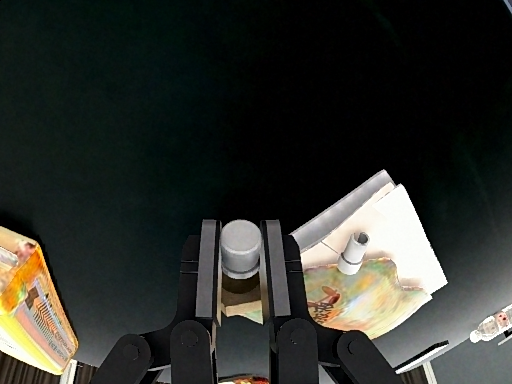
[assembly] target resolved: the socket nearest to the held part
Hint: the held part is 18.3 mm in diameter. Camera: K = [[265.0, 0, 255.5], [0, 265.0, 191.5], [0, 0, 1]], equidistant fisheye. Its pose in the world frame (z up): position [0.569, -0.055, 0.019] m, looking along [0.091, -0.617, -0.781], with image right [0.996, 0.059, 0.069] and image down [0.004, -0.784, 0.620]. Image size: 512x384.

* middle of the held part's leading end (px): (239, 259)
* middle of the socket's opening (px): (238, 271)
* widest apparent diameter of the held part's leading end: 44 px
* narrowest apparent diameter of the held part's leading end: 38 px
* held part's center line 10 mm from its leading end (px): (240, 247)
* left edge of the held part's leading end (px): (218, 258)
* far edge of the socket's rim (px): (239, 250)
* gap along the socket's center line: 14 mm
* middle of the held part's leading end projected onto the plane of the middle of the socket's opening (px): (239, 270)
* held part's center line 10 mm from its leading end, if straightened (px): (240, 250)
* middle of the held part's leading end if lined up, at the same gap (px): (239, 260)
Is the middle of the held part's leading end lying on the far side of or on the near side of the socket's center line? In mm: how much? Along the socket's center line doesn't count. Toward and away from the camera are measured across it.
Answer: 0 mm
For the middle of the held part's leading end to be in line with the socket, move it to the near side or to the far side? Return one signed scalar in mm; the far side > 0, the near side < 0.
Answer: 0
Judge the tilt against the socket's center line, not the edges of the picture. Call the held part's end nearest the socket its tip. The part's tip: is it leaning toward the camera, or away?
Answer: toward
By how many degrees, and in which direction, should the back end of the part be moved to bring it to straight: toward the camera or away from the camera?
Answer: 6°, toward the camera
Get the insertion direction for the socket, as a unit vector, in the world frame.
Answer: [0.00, -0.96, -0.27]
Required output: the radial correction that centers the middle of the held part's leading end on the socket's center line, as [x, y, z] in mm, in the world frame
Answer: [-0.3, -0.1, 0.3]
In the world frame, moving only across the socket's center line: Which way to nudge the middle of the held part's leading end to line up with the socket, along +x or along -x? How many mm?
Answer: 0 mm
